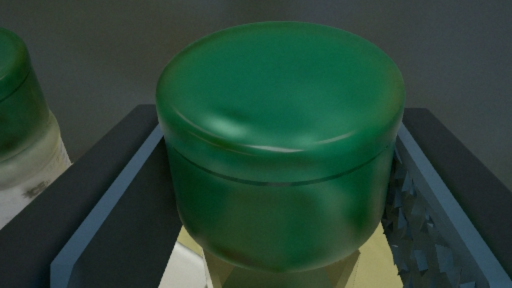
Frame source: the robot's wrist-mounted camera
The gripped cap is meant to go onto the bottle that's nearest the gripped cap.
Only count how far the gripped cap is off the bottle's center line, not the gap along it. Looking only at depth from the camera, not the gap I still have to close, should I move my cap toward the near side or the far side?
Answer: Toward the near side.
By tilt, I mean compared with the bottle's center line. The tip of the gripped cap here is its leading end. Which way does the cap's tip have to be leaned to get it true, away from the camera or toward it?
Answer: Away
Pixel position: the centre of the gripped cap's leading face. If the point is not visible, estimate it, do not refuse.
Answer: [279, 191]
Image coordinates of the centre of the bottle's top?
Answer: [279, 247]
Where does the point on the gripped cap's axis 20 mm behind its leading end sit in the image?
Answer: [279, 90]
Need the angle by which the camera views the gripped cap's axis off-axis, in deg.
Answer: 46°
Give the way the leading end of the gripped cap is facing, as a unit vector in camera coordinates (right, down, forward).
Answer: [0.03, 0.78, 0.63]
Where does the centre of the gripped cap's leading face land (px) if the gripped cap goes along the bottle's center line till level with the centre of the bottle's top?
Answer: [278, 235]
